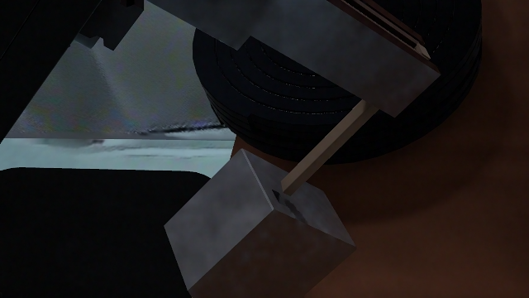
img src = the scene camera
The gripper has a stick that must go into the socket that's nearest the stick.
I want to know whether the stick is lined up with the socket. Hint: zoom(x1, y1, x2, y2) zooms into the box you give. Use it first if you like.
zoom(240, 100, 370, 230)
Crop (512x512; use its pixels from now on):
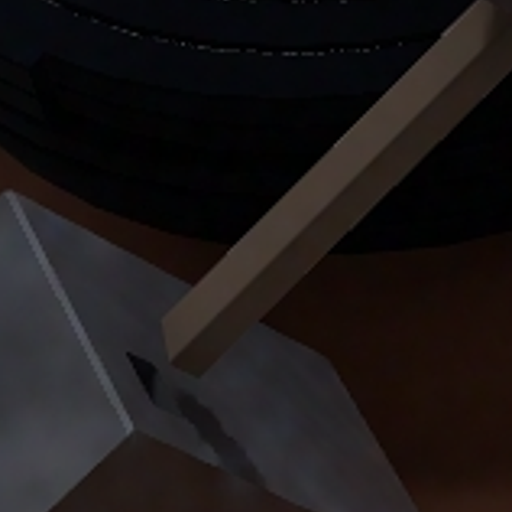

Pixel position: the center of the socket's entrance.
(154, 385)

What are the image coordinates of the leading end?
(181, 348)

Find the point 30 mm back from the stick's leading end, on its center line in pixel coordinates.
(450, 78)

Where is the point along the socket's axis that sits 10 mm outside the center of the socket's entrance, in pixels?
(250, 294)

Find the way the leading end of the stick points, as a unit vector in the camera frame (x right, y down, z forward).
[-0.60, 0.64, 0.47]

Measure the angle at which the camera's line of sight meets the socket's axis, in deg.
71.1°

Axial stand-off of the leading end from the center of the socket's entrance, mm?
2 mm

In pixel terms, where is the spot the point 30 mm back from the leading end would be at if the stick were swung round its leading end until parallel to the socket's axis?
(474, 68)

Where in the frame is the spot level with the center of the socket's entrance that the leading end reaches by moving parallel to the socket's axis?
(160, 368)

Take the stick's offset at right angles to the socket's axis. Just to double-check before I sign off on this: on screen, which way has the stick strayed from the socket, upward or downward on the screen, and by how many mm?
Upward, 1 mm

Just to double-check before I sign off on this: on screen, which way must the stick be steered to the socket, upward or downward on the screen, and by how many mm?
Downward, 1 mm

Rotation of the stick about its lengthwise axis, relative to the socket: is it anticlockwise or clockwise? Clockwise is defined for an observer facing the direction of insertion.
clockwise

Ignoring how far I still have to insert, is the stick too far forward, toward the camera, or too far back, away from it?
It's too far back.

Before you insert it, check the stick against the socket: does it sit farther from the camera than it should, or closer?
Farther

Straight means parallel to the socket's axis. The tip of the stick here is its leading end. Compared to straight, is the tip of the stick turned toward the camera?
No

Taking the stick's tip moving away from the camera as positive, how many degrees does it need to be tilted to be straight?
-11.4°
